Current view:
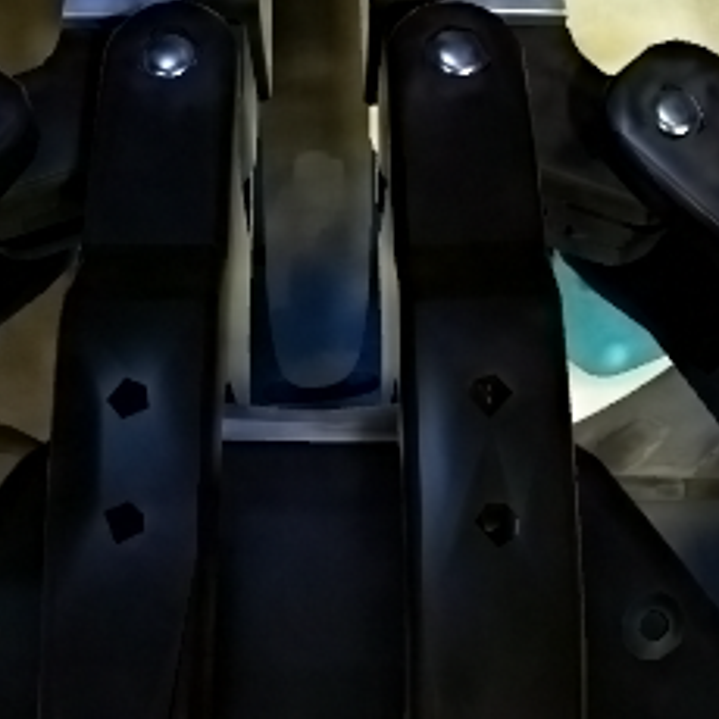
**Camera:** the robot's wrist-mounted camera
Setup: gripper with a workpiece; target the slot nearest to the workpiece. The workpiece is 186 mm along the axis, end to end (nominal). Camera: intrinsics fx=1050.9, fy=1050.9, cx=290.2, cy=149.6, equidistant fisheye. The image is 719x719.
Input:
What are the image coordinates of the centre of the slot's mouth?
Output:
(321, 387)

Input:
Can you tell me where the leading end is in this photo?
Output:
(318, 386)

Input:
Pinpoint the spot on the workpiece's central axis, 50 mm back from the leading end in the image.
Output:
(319, 166)

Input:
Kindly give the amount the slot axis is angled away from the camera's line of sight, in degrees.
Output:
35°

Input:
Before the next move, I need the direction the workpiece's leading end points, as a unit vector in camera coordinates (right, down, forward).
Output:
[0.02, 0.80, 0.60]

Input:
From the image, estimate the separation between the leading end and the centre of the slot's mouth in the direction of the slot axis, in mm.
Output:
0.6 mm

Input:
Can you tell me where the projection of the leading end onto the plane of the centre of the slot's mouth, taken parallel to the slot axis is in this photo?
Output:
(318, 388)

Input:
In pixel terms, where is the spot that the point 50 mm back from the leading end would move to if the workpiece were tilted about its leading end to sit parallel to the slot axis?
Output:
(317, 184)

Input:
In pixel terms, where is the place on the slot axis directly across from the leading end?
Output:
(321, 385)

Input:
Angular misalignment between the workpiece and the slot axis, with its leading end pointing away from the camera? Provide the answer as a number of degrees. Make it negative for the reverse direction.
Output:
-5

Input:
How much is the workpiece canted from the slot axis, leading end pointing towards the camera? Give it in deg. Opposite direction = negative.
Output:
5

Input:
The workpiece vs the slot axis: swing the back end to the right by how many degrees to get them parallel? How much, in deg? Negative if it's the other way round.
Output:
0

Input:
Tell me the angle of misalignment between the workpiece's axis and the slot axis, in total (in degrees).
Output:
5°
